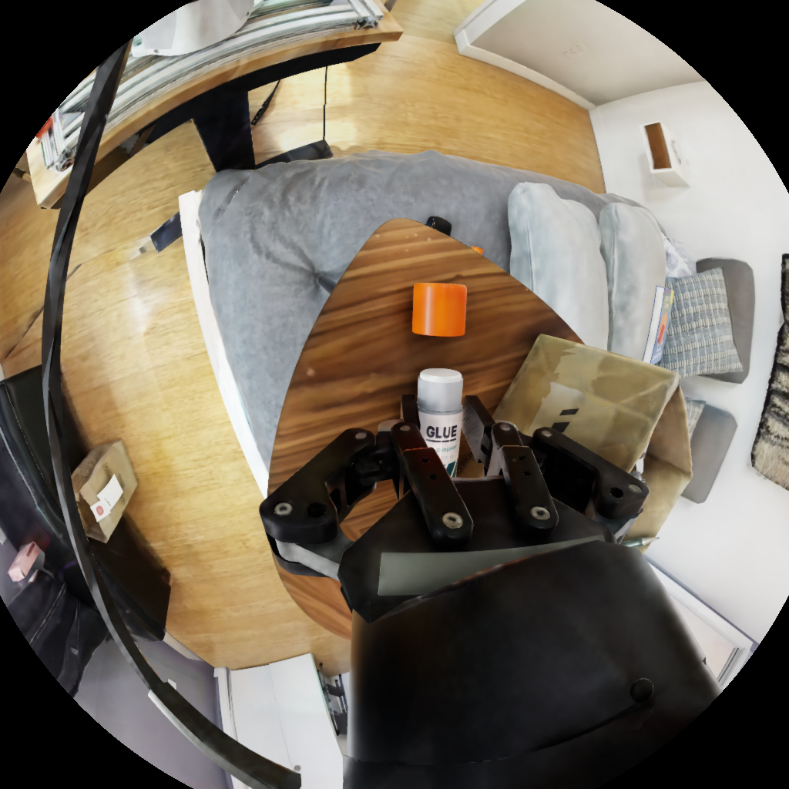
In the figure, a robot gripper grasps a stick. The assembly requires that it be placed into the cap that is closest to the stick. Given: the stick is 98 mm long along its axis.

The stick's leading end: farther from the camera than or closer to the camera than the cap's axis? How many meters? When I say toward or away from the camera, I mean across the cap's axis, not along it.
Hard to tell from this view: probably between 0.0120 m closer and 0.0060 m farther. A closer look or another angle would help.
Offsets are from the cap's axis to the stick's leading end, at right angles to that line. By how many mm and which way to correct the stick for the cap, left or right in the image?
2.4 mm left
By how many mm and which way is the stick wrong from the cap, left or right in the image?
2.4 mm right
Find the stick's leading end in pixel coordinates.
(441, 371)
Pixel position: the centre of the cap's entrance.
(438, 332)
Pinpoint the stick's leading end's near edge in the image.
(440, 376)
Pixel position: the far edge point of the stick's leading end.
(441, 367)
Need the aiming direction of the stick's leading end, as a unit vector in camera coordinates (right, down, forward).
[0.01, -0.96, -0.29]
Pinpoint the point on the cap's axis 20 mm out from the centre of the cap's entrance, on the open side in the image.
(436, 369)
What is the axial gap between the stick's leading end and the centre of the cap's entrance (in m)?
0.0212 m
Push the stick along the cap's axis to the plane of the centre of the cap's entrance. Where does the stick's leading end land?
(443, 332)
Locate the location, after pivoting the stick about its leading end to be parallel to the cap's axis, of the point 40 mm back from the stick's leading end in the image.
(436, 438)
